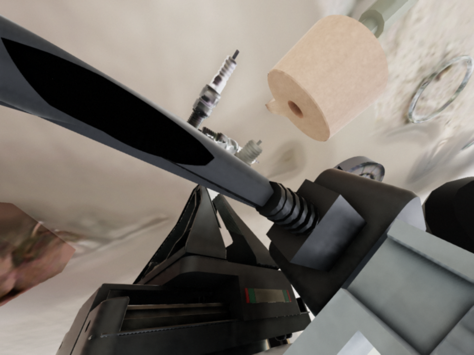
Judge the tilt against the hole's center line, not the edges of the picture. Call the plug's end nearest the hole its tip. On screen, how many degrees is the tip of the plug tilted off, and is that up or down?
4°, up

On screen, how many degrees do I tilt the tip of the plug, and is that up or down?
4°, down

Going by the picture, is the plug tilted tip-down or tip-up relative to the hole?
tip-up

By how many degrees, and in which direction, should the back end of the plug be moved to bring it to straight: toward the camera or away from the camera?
9°, toward the camera

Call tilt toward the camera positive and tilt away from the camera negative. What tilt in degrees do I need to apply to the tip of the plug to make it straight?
-9°
